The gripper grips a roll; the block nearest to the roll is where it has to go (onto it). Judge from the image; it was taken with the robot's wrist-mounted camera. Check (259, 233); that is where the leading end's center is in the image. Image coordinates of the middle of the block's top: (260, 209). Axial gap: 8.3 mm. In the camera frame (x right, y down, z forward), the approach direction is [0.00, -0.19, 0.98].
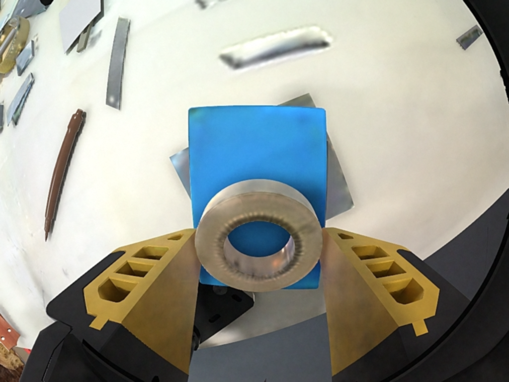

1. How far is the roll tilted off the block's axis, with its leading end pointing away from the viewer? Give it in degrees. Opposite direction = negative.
-14

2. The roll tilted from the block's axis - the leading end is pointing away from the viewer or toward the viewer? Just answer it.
Toward

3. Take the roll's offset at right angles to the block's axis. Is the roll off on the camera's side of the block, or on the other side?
the other side

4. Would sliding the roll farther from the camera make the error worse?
Yes

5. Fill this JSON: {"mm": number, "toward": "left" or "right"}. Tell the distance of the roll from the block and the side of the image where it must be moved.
{"mm": 1.2, "toward": "right"}

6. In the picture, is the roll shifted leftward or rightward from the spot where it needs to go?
It's shifted leftward.

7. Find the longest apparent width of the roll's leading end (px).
116 px

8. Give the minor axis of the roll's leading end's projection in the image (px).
95 px

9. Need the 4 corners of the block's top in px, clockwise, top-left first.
(187, 107), (329, 106), (318, 289), (200, 290)

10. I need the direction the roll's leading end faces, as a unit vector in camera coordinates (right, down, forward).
[0.01, -0.43, 0.91]

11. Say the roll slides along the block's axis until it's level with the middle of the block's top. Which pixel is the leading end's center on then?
(258, 226)
